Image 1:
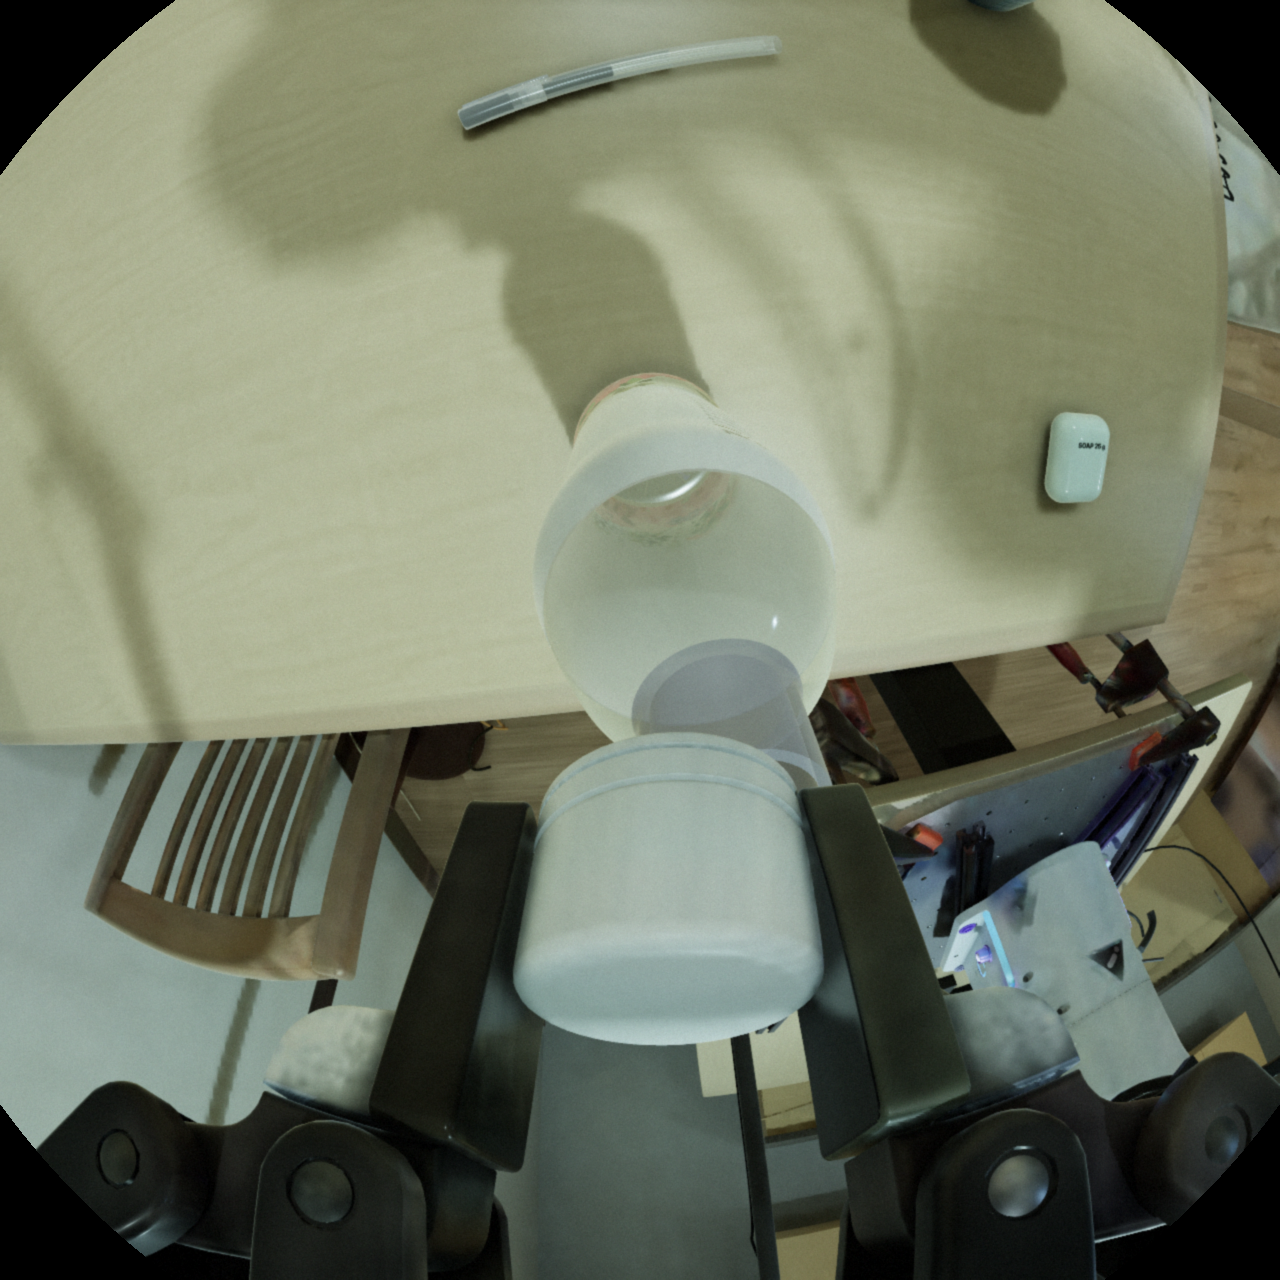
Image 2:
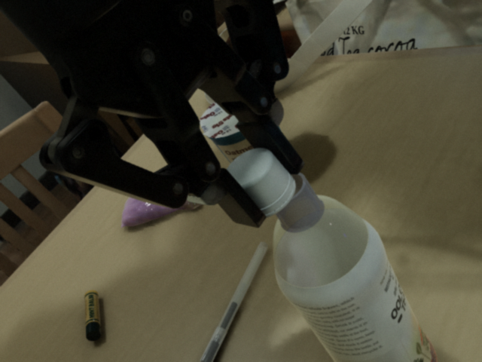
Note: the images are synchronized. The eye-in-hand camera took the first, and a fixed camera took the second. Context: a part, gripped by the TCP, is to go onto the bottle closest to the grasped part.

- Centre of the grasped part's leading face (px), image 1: (670, 825)
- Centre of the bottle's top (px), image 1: (739, 818)
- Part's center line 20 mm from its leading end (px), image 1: (674, 976)
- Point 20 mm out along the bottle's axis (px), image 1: (768, 961)
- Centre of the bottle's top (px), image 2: (284, 187)
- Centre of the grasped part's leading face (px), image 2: (270, 196)
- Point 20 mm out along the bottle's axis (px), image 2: (268, 160)
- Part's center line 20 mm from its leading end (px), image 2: (251, 171)
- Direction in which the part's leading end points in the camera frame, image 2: [0.52, 0.66, 0.54]
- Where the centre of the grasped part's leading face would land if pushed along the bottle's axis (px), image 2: (272, 198)
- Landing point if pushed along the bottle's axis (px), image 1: (669, 814)

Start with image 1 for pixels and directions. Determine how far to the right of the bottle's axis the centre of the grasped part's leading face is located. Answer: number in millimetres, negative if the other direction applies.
-9

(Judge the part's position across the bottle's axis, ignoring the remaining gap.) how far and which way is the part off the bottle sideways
9 mm left

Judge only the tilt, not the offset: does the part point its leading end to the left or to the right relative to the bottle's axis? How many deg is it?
Right, 3 degrees

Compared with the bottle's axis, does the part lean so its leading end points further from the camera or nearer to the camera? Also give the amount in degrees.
Further, 3 degrees

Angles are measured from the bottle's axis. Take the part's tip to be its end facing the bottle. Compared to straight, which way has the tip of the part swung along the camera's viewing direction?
Away from the camera

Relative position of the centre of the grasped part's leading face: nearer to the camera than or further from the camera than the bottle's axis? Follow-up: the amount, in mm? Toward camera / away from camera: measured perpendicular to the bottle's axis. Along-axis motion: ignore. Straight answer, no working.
Nearer, 3 mm

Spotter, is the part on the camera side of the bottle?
Yes
